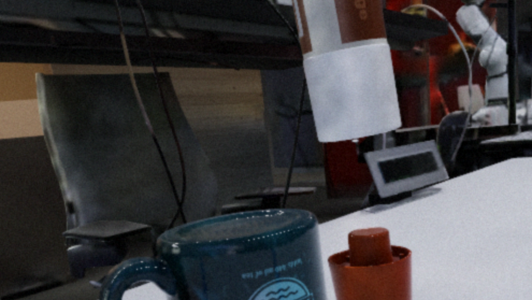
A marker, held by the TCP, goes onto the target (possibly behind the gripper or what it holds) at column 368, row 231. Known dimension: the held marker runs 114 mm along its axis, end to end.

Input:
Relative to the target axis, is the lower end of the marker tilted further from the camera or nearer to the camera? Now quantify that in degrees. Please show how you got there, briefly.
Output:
If it were straight, the marker would be seen about 89° from end-on
It's seen about 85° from end-on
Its rear end leans 89 - 85 = 4° nearer to the camera, so its lower end points further from the camera
Answer: 4 degrees further
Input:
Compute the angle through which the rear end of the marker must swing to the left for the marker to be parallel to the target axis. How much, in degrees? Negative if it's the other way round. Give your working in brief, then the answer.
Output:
Lower end at [360, 133]
20 mm back along its center line: [342, 34]
If it were straight, that would be at [349, 34]
The difference has a component of 7.5 px to the left
At about 4.96 px/mm, that's 7.5 / 4.96 = 1.5 mm
Its rear end leans asin(1.5 / 20) = 4° that way, so its lower end points to the right
Answer: -4
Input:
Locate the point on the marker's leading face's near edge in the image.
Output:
[360, 137]
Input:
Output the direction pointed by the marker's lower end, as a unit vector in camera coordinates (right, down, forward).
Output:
[0.18, 0.95, 0.26]
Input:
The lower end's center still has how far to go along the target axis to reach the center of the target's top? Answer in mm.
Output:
21.0 mm
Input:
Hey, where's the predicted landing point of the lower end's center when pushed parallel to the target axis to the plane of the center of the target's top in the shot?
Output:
[369, 230]
